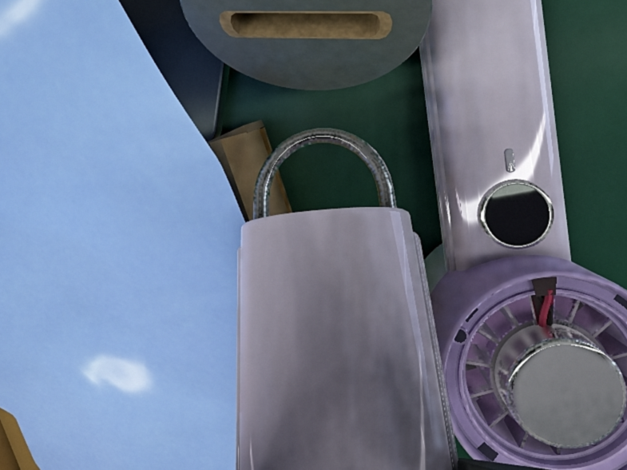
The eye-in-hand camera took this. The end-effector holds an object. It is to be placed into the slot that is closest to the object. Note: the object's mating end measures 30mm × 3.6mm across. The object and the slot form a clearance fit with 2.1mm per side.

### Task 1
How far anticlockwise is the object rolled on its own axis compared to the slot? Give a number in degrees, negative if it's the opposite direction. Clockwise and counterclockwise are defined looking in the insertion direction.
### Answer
+1
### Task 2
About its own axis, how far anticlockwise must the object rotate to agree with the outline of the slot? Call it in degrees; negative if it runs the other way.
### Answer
-1
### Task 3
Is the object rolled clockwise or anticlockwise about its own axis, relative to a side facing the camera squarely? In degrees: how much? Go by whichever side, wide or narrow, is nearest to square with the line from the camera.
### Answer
2° anticlockwise
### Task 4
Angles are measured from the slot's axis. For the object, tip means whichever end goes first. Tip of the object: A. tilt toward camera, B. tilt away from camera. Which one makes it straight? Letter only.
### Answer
A
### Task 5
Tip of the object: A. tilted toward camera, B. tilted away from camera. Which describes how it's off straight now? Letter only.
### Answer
B
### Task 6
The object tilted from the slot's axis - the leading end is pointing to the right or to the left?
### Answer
left
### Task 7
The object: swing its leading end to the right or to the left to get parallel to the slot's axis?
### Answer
right
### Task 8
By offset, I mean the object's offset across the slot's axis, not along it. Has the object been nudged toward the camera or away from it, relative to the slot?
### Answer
Away from it
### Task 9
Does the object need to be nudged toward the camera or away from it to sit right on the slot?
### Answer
Toward it
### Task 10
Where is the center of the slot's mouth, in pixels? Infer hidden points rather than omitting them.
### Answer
[304, 25]
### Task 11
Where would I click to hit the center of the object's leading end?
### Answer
[317, 129]
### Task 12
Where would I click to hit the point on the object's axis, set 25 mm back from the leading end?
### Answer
[325, 231]
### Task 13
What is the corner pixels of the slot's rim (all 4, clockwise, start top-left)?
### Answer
[227, 12], [381, 13], [378, 37], [236, 35]
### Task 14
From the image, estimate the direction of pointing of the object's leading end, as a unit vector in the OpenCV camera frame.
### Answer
[-0.06, -0.92, 0.39]
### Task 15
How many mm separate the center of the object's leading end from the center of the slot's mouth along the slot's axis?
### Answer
20 mm
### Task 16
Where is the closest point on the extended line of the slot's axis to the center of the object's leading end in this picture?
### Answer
[296, 99]
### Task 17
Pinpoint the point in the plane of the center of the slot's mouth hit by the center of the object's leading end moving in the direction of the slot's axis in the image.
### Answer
[322, 61]
